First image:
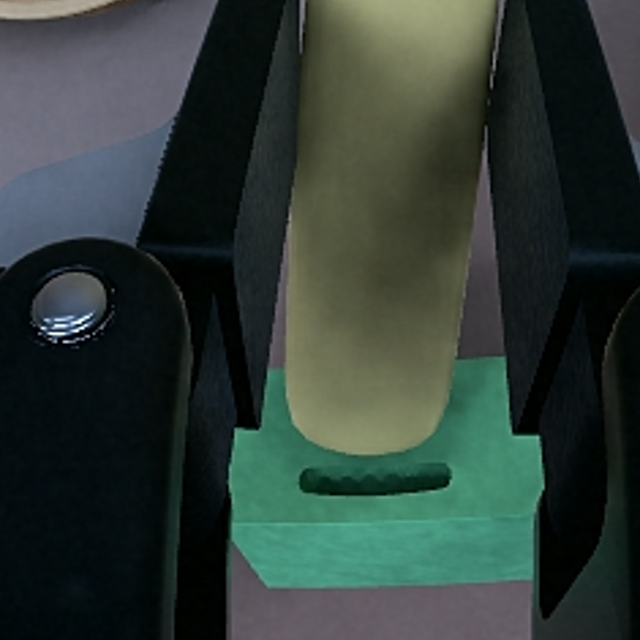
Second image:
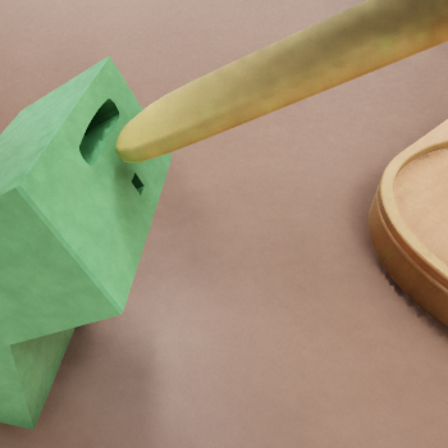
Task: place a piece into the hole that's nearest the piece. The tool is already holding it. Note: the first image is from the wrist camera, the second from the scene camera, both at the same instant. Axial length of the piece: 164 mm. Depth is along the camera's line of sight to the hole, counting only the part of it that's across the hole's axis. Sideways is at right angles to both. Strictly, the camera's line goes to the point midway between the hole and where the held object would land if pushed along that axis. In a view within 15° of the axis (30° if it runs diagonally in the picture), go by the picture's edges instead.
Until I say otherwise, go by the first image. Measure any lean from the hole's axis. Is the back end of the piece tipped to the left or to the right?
right

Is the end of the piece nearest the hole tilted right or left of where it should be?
left

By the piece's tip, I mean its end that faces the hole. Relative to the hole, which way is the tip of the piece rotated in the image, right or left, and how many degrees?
Left, 10.3 degrees

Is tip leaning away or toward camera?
away

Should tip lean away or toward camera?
toward

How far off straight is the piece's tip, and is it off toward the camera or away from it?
4.3°, away from the camera

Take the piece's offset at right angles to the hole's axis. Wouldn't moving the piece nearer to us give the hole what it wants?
Yes
